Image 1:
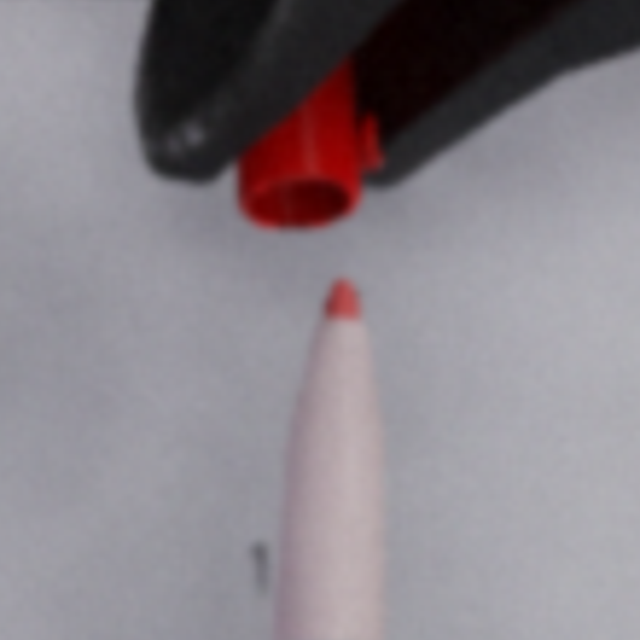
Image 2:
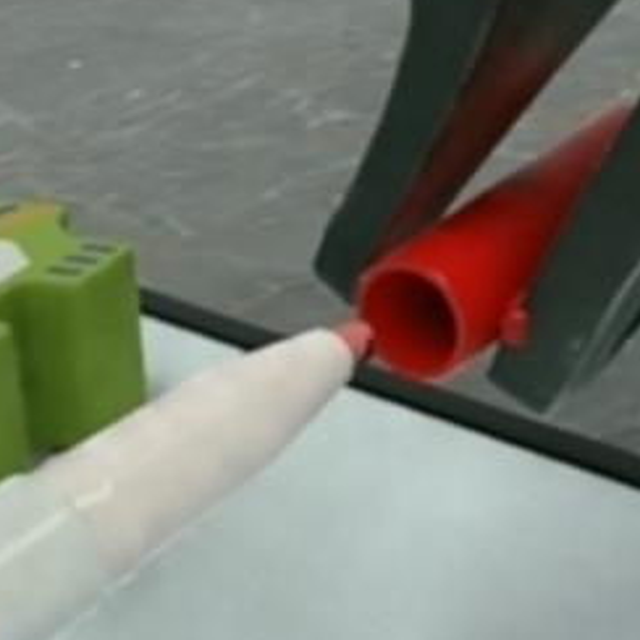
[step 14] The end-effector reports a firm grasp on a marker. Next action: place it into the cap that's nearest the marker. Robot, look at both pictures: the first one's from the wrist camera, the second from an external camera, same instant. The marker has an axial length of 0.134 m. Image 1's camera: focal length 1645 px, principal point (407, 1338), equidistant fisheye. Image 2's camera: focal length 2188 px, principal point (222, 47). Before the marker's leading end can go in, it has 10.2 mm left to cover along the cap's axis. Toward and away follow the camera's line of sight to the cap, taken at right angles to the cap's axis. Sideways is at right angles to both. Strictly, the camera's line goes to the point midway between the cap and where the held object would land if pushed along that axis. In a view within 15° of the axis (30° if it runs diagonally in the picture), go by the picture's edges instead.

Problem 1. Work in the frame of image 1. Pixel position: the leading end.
(343, 281)
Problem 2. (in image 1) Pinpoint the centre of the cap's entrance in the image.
(300, 203)
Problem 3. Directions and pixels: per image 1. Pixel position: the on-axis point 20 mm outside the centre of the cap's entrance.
(314, 402)
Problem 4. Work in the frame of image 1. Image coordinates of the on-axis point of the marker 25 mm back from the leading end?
(332, 559)
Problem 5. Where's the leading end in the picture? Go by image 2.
(369, 331)
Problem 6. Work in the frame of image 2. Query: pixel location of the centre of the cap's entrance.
(410, 321)
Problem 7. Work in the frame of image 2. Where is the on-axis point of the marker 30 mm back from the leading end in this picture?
(83, 524)
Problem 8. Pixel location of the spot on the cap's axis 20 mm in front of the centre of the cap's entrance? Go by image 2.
(264, 423)
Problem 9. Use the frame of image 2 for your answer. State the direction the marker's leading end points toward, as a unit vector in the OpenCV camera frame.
[0.67, -0.33, 0.67]
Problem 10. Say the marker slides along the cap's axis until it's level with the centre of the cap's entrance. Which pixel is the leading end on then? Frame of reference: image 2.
(440, 282)
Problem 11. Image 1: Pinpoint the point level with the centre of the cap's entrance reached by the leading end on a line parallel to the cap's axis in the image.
(335, 180)
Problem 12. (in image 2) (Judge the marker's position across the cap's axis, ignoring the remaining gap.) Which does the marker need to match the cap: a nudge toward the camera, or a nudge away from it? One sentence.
It needs a nudge away from the camera.
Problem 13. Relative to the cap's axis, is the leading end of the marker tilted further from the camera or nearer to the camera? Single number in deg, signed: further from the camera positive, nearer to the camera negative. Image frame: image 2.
-7
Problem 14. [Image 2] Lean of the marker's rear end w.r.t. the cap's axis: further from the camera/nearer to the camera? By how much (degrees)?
Further, 7°
